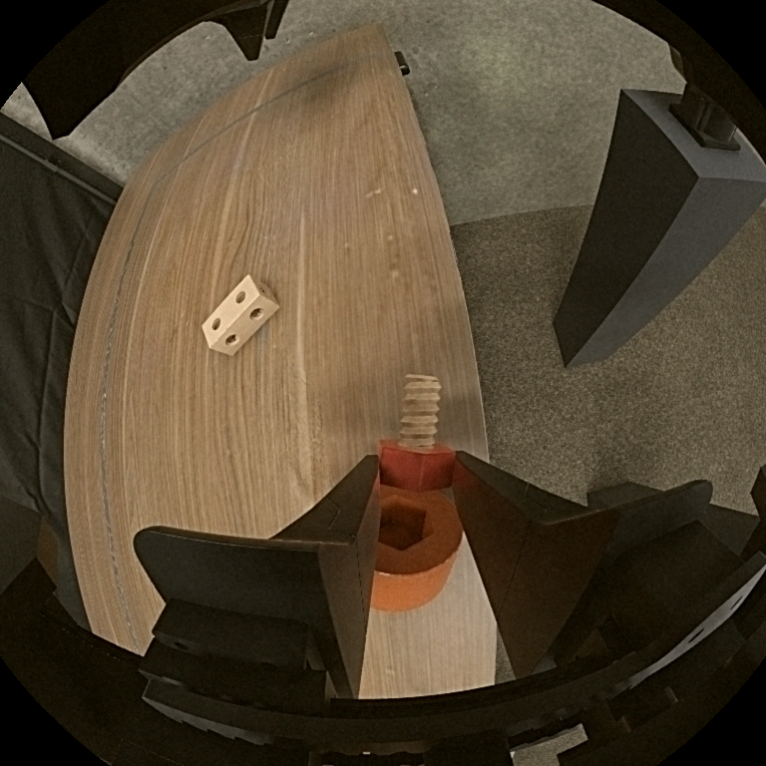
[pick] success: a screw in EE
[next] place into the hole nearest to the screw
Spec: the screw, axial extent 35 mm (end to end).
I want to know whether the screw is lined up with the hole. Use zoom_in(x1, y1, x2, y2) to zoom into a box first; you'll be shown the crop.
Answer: zoom_in(320, 340, 640, 660)
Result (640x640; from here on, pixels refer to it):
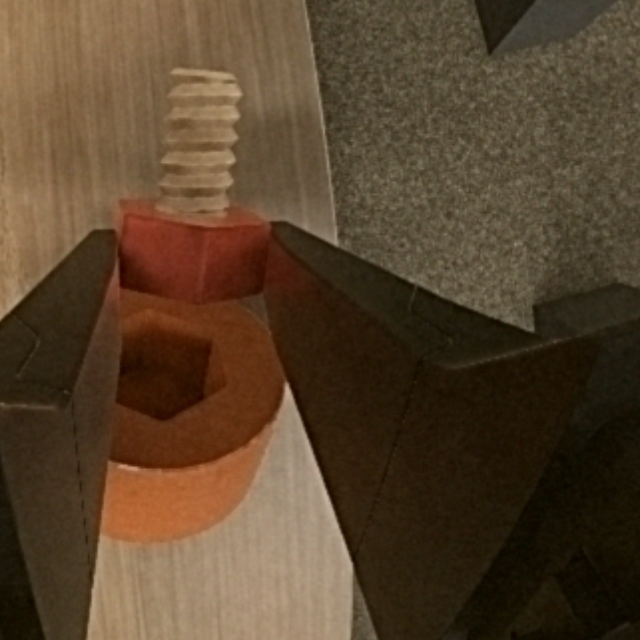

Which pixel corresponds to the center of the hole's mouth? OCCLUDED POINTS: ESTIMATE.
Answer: (155, 360)

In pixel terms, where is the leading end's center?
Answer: (183, 280)

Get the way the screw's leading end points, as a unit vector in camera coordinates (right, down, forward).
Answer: [-0.10, 0.99, -0.01]

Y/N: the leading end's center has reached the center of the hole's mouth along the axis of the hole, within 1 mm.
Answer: no

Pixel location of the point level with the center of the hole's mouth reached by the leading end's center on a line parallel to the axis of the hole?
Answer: (165, 401)

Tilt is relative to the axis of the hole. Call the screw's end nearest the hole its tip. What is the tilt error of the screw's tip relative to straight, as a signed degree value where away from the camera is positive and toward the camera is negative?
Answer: -25°

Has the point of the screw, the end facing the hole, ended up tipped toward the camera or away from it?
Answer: Toward the camera

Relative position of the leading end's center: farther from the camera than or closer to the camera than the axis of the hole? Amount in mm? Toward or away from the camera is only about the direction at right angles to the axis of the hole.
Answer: closer, 11 mm

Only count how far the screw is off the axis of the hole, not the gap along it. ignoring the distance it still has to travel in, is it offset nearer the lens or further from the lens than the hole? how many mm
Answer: nearer the lens, 11 mm

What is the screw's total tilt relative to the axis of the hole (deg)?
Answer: 25 degrees
